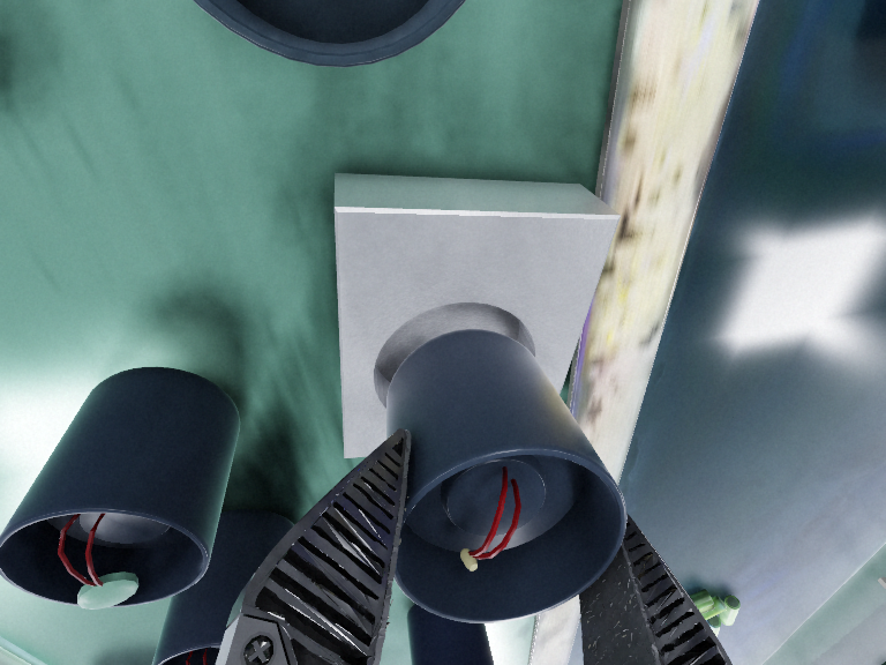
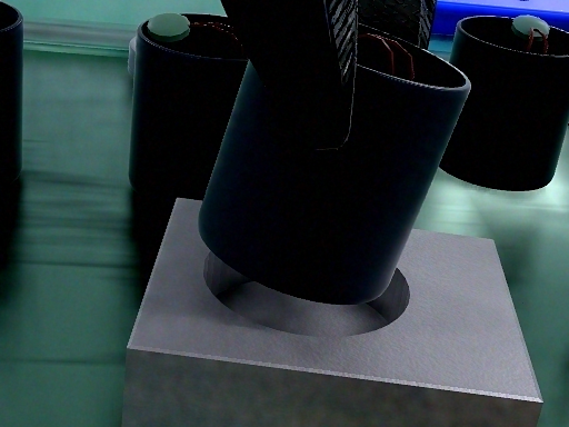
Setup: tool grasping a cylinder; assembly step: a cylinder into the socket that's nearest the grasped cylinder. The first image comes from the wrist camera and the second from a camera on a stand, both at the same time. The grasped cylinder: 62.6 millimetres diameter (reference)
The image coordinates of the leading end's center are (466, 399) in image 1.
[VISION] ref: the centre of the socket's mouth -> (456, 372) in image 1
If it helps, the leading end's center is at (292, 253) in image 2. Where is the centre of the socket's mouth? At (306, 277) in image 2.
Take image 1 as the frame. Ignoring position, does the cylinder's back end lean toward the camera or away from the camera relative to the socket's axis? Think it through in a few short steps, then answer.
Leading end at (466, 399)
50 mm back along its center line: (494, 492)
If it were straight, that would be at (502, 513)
The difference has a component of 19.0 px toward the camera
At about 1.82 px/mm, that's 19.0 / 1.82 = 10.4 mm
Its back end leans asin(10.4 / 50) = 12° that way, so its leading end points away from the camera
=> Toward
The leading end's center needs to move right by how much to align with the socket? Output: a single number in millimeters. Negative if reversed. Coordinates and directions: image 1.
-0.5
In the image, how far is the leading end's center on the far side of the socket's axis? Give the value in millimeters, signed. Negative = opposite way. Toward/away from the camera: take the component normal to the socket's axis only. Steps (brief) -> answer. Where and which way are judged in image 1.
Image 1: leading end at (466, 399), socket at (456, 372)
Image 2: leading end at (292, 253), socket at (306, 277)
Let g be the gap along the axis, d the offset away from image 1's camera, and s the offset to the right in image 1
s ≈ 0.5 mm
In image 1 it looks 11.2 mm out along the axis: 0.68 g + 0.73 d = 11.2
In image 2 it looks 6.7 mm out along the axis: 0.87 g - 0.2 d - 0.46 s = 6.7
Solving: g = 9.5 mm, d = 6.5 mm
=> 6.5
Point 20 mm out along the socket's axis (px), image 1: (467, 407)
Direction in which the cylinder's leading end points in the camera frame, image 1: [-0.12, -0.42, 0.90]
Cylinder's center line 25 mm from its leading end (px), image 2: (318, 181)
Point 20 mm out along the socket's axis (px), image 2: (315, 222)
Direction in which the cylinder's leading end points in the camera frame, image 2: [-0.32, 0.88, 0.36]
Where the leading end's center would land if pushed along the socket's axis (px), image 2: (288, 279)
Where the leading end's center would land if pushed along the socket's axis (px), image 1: (461, 382)
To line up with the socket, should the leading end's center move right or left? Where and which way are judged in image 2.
Right
